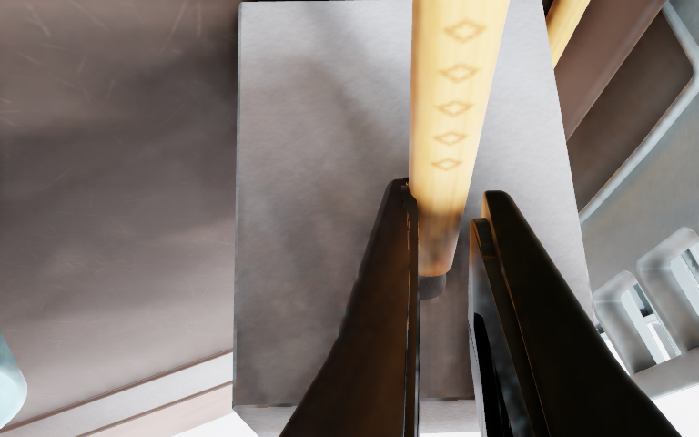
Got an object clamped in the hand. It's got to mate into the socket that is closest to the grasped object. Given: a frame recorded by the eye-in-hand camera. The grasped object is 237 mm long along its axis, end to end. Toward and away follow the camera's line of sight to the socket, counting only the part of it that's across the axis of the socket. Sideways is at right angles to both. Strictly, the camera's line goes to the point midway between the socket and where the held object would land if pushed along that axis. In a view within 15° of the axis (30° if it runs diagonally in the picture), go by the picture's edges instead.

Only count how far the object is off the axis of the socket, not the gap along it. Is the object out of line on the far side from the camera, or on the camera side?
On the far side from the camera, 2 mm.

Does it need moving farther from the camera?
No.

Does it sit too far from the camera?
Yes.

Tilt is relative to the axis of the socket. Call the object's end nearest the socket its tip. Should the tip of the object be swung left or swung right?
It should be swung left.

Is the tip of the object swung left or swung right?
It's swung right.

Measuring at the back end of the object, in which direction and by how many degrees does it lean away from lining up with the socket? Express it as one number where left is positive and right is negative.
+5.5°
